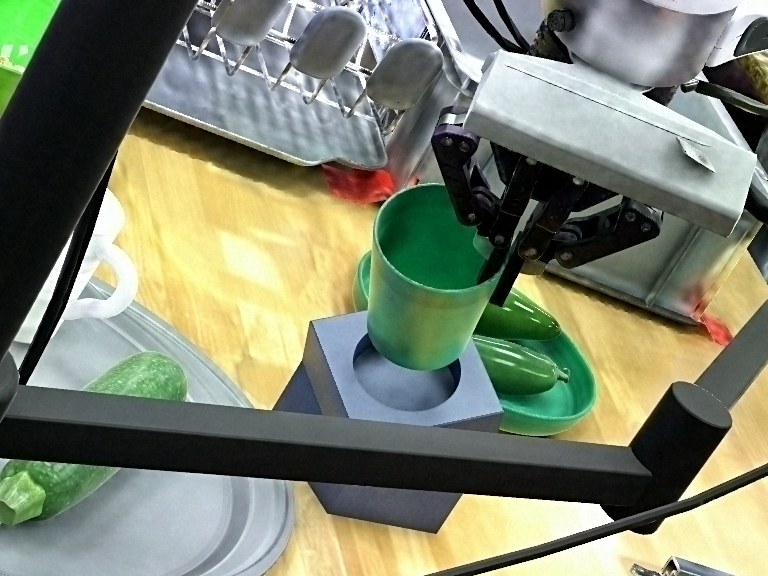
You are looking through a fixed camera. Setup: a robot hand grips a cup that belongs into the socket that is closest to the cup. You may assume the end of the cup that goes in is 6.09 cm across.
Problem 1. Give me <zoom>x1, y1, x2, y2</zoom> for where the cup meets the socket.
<zoom>240, 210, 550, 520</zoom>
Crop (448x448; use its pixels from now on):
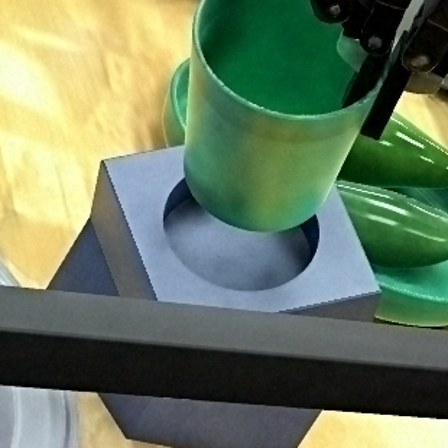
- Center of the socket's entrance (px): (241, 225)
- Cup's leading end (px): (256, 174)
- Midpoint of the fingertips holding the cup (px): (358, 115)
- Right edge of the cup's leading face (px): (327, 192)
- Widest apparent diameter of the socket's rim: 158 px
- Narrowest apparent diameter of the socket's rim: 127 px
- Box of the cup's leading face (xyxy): [183, 115, 328, 234]
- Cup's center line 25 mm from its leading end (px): (266, 135)
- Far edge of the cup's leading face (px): (270, 118)
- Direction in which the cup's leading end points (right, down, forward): [-0.15, 0.60, 0.78]
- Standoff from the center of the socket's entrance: 28.1 mm
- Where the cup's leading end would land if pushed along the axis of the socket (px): (245, 216)
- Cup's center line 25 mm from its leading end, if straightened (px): (266, 135)
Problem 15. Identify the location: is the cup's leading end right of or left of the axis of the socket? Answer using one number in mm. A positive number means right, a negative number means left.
0.5
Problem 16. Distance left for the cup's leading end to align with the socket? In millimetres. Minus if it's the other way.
0.5
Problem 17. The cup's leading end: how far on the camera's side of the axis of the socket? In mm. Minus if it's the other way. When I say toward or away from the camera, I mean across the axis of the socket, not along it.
-5.0
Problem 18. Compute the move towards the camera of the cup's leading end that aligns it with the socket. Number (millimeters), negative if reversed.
5.0
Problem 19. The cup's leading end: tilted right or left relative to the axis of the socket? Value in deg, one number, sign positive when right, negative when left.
0
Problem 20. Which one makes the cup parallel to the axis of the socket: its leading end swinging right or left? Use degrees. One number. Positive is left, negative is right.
0
